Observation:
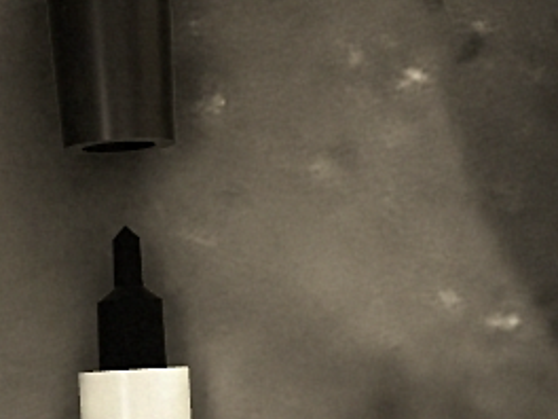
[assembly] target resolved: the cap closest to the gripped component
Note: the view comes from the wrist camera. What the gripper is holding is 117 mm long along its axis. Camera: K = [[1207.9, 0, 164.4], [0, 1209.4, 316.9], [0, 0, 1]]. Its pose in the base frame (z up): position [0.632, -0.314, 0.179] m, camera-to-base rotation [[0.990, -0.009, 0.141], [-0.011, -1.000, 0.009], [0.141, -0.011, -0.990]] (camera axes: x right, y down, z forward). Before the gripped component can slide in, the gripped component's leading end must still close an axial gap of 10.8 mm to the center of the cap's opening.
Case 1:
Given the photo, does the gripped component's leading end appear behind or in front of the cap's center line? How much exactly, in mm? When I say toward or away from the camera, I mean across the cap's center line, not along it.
Unclear from this view: somewhere between 2.0 mm in front and 8.0 mm behind. A closer look or another angle would help.
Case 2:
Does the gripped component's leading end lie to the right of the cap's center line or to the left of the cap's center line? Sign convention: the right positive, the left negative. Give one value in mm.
0.0
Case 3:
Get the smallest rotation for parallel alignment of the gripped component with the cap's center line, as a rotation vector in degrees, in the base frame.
[3, 0, 1]
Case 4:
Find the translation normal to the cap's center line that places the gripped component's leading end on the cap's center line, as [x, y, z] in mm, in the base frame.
[-0.5, -0.1, 3.9]
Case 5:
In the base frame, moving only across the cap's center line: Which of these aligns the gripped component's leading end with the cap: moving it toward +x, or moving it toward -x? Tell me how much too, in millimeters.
-x, 0.5 mm
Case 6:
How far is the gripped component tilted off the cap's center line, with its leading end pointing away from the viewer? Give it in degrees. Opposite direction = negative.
+3
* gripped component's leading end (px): (125, 224)
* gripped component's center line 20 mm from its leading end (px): (133, 363)
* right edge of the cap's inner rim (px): (157, 144)
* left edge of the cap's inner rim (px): (81, 149)
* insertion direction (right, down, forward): [-0.07, -1.00, -0.01]
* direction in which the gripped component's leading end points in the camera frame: [-0.06, -1.00, 0.05]
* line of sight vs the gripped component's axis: 83°
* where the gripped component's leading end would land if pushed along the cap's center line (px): (119, 150)
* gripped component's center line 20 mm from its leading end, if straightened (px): (135, 362)
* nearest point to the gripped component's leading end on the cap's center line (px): (125, 223)
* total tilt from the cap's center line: 4°
